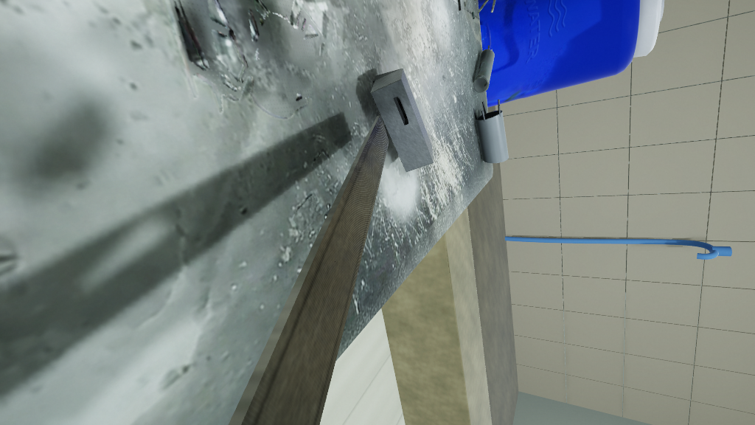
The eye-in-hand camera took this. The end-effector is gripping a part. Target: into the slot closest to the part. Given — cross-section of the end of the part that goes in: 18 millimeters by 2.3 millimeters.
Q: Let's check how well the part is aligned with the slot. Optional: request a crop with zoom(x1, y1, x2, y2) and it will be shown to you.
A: zoom(350, 80, 450, 180)
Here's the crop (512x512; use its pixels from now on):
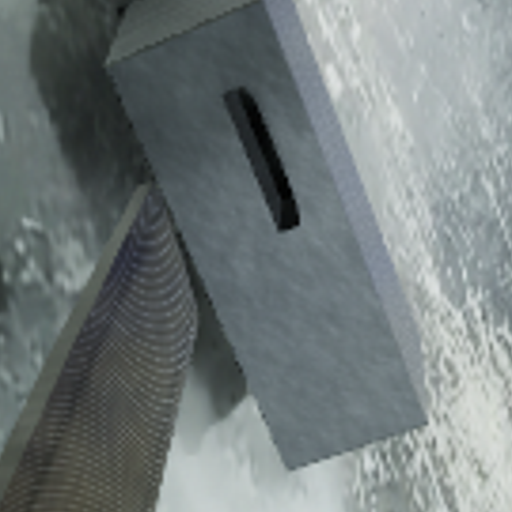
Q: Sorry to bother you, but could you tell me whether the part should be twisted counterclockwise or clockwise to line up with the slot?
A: Counterclockwise
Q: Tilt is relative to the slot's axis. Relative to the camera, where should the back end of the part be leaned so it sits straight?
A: Away from the camera
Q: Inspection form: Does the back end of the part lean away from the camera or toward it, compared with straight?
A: The back end leans 2° toward the camera.
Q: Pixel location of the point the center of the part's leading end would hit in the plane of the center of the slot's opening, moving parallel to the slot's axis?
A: [187, 176]
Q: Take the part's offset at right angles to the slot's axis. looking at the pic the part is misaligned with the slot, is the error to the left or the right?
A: to the left
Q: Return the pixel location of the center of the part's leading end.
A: [170, 254]
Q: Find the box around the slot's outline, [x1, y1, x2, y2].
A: [221, 88, 300, 230]
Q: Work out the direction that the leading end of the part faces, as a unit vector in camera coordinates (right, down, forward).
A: [0.13, -0.55, 0.82]
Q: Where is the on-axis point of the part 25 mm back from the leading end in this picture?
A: [143, 337]
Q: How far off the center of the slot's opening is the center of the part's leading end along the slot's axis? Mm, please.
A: 25.7 mm
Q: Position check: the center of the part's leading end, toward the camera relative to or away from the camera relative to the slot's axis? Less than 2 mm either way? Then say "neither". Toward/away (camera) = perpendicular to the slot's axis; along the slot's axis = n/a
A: away
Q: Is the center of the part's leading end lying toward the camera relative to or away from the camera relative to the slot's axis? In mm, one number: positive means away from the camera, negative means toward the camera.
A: 3.6
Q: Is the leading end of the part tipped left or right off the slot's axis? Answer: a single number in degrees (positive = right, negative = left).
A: 2
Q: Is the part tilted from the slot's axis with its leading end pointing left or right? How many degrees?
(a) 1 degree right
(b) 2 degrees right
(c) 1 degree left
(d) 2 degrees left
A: b
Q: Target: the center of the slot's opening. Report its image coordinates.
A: [264, 160]
